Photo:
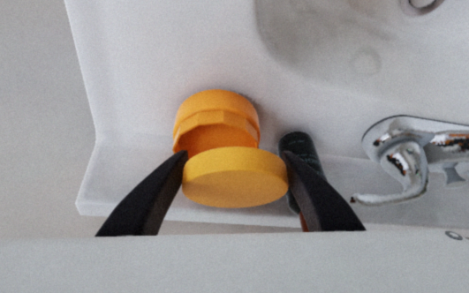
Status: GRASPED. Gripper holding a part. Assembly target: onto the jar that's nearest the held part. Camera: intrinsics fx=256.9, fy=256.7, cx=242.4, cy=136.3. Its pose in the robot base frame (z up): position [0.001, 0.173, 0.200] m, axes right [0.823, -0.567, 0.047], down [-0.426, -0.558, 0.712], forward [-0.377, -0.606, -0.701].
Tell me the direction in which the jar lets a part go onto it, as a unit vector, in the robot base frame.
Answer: [0.00, 0.00, -1.00]

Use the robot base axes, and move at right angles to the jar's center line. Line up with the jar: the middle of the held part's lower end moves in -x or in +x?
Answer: -x

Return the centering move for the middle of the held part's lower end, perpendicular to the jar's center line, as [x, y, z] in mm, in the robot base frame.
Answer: [-11.2, 8.1, 0.0]

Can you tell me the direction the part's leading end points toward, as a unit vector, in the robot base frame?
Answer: [0.13, 0.16, -0.98]

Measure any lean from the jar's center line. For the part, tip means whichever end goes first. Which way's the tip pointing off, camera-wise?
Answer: Toward the camera.

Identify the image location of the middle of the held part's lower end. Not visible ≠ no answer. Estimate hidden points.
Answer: (235, 171)

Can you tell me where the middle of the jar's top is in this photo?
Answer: (216, 153)

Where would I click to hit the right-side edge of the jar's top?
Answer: (259, 153)

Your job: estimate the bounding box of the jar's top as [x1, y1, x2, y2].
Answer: [172, 122, 258, 178]

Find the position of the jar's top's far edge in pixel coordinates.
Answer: (217, 179)

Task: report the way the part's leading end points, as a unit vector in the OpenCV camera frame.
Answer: [-0.03, -0.84, 0.54]

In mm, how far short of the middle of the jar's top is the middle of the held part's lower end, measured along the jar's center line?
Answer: 17 mm

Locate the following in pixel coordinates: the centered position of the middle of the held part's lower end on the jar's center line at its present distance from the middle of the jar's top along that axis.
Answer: (216, 171)

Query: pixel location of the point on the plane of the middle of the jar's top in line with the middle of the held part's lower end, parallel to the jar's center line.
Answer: (234, 153)
